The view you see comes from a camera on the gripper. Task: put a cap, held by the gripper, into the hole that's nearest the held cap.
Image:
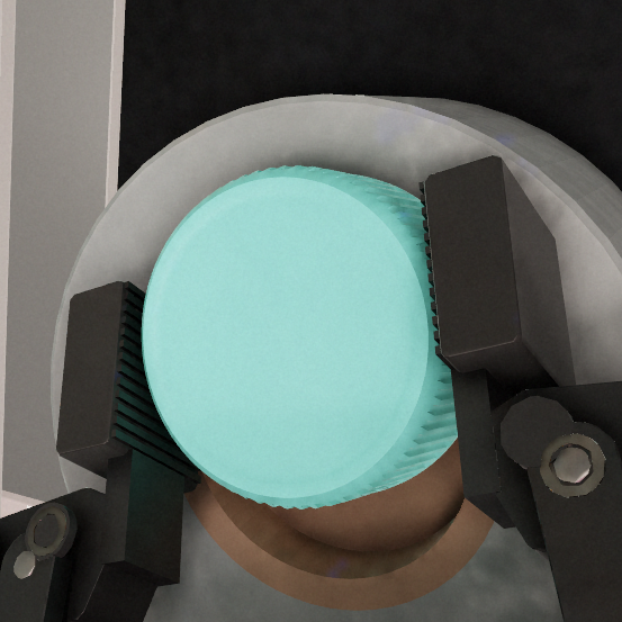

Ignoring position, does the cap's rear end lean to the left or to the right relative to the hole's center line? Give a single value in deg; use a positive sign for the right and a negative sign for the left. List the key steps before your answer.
Leading end at (333, 332)
10 mm back along its center line: (292, 334)
If it were straight, that would be at (297, 352)
The difference has a component of 5.7 px to the left
At about 9.35 px/mm, that's 5.7 / 9.35 = 0.6 mm
Its rear end leans asin(0.6 / 10) = 3° that way, so its leading end points to the right
Answer: -3

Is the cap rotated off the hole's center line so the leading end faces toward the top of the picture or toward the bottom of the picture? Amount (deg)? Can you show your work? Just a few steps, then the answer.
Leading end at (333, 332)
10 mm back along its center line: (292, 334)
If it were straight, that would be at (297, 352)
The difference has a component of 16.7 px toward the top of the picture
At about 9.88 px/mm, that's 16.7 / 9.88 = 1.7 mm
Its rear end leans asin(1.7 / 10) = 10° that way, so its leading end points toward the bottom of the picture
Answer: down, 10°

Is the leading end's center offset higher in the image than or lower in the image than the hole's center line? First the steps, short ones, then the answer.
Leading end at (333, 332), hole at (322, 432)
Gap along the axis ≈ 5.9 mm
Pushed straight in, it lands at (352, 322)
Its miss has a component of 112.9 px toward the top of the picture
Scale that way ≈ 8.56 px/mm
Offset = 112.9 / 8.56 = 13.2 mm
Answer: higher

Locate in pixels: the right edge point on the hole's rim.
(472, 453)

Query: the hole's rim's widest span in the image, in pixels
307 px

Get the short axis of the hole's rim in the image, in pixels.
267 px

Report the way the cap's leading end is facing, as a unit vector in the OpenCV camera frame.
[0.48, 0.07, 0.87]

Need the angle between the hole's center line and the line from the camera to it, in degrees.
27°
